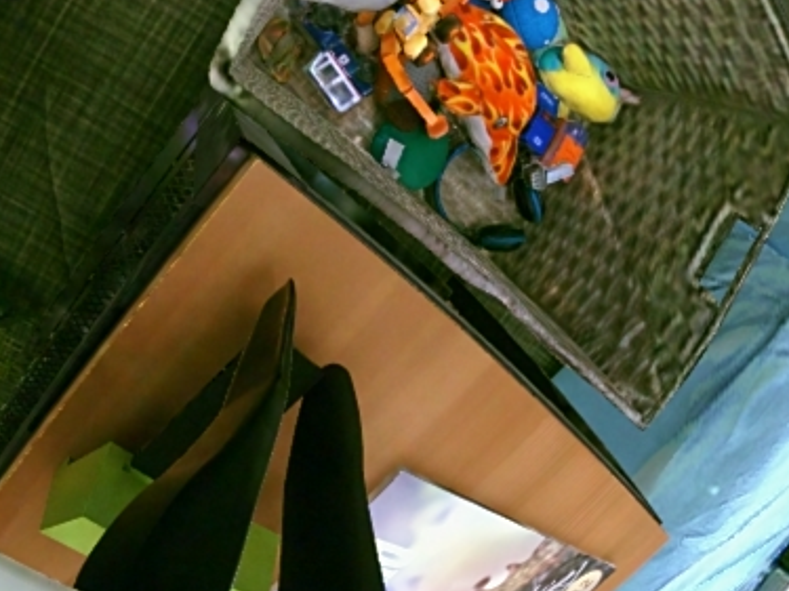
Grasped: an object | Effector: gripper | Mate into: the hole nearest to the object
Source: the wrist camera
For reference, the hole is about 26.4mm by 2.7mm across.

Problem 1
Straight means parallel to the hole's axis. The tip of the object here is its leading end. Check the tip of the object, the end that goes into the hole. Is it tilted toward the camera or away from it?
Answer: Toward the camera
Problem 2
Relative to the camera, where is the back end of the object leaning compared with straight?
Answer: Away from the camera
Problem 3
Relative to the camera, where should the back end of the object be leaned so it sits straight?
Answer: Toward the camera
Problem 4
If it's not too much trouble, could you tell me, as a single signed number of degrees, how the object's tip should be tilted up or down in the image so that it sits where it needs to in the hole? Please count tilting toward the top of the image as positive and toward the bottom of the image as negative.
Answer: +17°
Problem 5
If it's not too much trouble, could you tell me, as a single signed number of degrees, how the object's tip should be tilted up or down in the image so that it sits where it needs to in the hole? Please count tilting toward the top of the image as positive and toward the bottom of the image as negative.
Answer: +17°
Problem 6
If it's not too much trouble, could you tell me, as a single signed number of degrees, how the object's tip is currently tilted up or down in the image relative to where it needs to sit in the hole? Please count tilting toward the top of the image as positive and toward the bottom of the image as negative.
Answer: -17°
